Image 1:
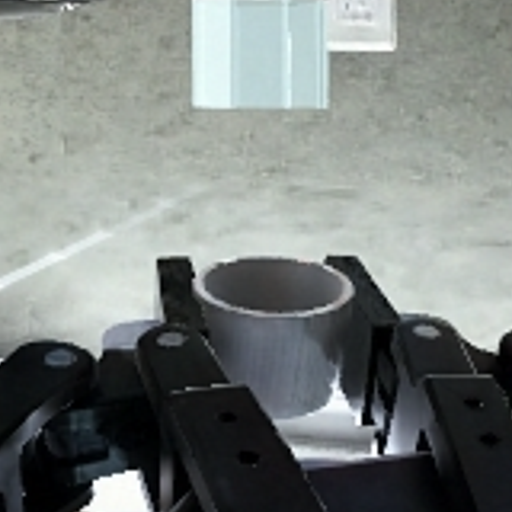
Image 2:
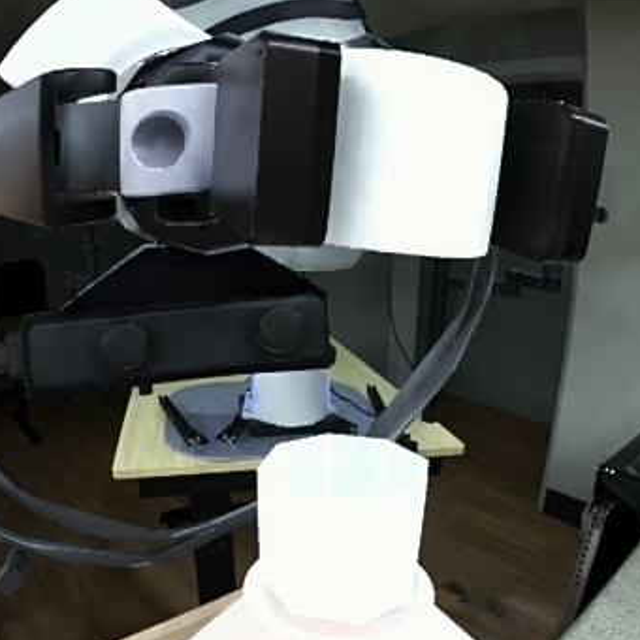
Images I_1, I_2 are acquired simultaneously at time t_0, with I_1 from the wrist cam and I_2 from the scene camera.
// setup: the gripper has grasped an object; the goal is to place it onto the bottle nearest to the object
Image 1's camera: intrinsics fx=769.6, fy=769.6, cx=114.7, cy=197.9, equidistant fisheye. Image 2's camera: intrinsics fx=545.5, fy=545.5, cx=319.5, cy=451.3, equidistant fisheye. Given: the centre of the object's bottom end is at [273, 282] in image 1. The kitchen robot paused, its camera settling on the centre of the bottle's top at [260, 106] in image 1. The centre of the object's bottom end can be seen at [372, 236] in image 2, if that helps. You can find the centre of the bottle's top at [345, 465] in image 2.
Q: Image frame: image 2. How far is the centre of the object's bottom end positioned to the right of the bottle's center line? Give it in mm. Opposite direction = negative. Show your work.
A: Leading end at [372, 236], bottle at [345, 465]
Gap along the axis ≈ 34.2 mm
Pushed straight on, it lands at [361, 460]
Its miss has a component of 15.1 px right
Scale that way ≈ 6.46 px/mm
Offset = 15.1 / 6.46 = 2.3 mm
Answer: 2.3

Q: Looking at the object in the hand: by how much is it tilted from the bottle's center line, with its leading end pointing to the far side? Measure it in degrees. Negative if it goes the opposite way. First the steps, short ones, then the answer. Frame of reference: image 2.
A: If it were straight, the object would be seen about 90° from end-on
It's seen about 82° from end-on
Its back end leans 90 - 82 = 8° to the near side, so its leading end points to the far side
Answer: 8

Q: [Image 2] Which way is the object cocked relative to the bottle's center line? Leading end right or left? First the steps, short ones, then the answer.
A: Leading end at [372, 236]
20 mm back along its center line: [387, 97]
If it were straight, that would be at [377, 100]
The difference has a component of 9.4 px right
At about 7.33 px/mm, that's 9.4 / 7.33 = 1.3 mm
Its back end leans asin(1.3 / 20) = 4° that way, so its leading end points left
Answer: Left
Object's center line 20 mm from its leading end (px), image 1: [266, 370]
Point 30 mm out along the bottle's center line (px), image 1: [257, 260]
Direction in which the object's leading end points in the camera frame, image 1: [-0.01, -0.96, -0.29]
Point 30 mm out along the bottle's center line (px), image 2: [354, 265]
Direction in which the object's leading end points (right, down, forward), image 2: [-0.08, 0.86, 0.51]
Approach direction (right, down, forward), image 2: [-0.03, 0.92, 0.38]
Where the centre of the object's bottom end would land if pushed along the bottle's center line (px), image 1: [277, 107]
